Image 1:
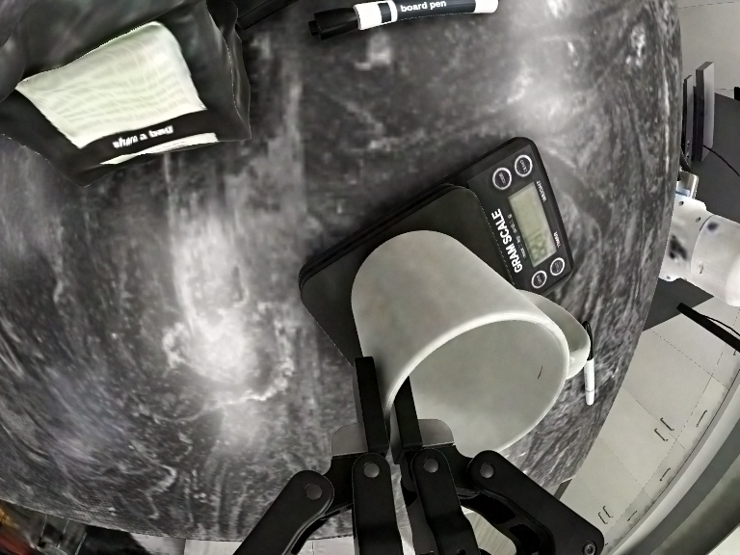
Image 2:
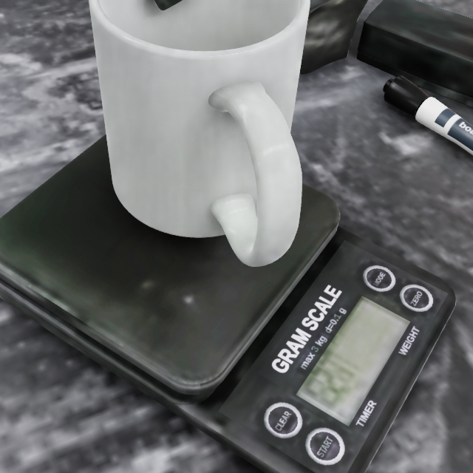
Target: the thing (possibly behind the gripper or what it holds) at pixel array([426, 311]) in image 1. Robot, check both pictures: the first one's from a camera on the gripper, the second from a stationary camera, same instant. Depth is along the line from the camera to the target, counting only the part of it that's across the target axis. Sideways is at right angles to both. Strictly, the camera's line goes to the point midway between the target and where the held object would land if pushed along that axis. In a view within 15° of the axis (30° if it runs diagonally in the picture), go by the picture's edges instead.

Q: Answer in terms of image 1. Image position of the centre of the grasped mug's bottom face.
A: (416, 293)
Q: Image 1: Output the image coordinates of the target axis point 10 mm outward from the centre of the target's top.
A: (431, 318)
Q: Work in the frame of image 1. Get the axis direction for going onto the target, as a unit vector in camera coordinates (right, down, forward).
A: [-0.17, -0.38, 0.91]
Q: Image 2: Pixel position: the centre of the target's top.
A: (167, 224)
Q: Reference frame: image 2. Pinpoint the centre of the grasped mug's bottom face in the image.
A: (198, 175)
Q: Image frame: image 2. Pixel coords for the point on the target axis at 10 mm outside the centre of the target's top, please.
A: (167, 210)
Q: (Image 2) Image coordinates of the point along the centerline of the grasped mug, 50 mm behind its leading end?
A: (199, 89)
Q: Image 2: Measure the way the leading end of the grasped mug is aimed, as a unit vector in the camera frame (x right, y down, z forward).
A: [-0.05, 0.65, 0.76]
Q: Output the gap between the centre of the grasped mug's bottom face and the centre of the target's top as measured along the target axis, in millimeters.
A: 13.4 mm
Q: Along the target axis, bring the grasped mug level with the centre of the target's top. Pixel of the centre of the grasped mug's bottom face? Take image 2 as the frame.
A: (197, 195)
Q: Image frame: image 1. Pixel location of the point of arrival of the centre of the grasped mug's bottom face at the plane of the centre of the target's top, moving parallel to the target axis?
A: (410, 284)
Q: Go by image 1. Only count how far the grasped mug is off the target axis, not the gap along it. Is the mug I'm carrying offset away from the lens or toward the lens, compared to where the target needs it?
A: It's offset toward the lens.
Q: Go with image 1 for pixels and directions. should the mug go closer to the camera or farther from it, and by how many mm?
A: farther from the camera, 23.9 mm
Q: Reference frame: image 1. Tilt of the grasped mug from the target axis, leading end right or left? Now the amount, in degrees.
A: Right, 1°
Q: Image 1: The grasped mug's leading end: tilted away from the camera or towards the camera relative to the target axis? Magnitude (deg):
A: Towards, 1°
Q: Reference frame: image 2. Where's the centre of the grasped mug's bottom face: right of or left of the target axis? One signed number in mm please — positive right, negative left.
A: 13.4
